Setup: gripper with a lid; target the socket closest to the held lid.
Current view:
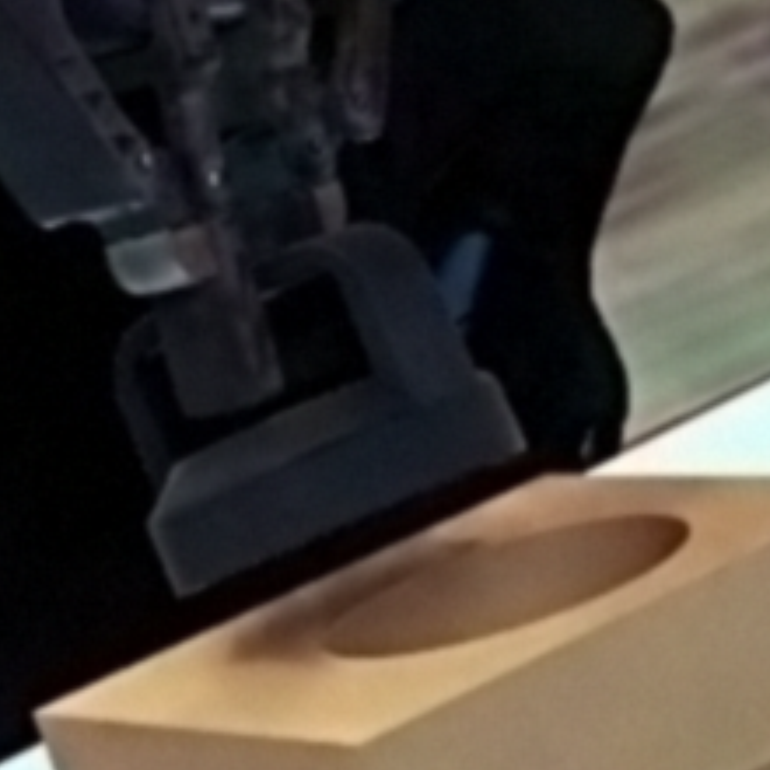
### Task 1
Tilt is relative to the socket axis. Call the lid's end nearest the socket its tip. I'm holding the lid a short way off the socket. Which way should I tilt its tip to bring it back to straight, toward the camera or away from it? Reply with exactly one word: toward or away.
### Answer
away
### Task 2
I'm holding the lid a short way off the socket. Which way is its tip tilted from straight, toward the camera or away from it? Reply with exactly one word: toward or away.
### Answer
toward
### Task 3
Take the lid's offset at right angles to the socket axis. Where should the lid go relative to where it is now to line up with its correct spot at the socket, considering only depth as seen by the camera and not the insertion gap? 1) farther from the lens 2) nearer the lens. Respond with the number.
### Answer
2
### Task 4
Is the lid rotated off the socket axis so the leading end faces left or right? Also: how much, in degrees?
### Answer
5° right
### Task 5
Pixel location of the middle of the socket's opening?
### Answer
[505, 584]
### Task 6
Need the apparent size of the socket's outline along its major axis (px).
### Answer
386
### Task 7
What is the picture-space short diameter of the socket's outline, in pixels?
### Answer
86
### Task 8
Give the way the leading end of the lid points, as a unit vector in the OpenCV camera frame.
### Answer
[0.39, 0.92, 0.08]
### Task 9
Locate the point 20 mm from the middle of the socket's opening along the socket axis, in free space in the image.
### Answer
[474, 490]
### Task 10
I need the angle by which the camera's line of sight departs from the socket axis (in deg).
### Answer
77
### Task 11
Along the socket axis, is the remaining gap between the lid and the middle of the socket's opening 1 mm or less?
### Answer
No
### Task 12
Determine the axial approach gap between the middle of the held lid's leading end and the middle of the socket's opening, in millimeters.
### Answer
18
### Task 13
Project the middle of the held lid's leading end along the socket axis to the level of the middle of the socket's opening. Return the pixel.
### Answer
[381, 606]
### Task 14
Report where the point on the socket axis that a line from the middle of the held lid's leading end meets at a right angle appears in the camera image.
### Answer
[477, 498]
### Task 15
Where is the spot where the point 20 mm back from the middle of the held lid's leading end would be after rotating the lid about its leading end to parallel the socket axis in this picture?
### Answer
[321, 428]
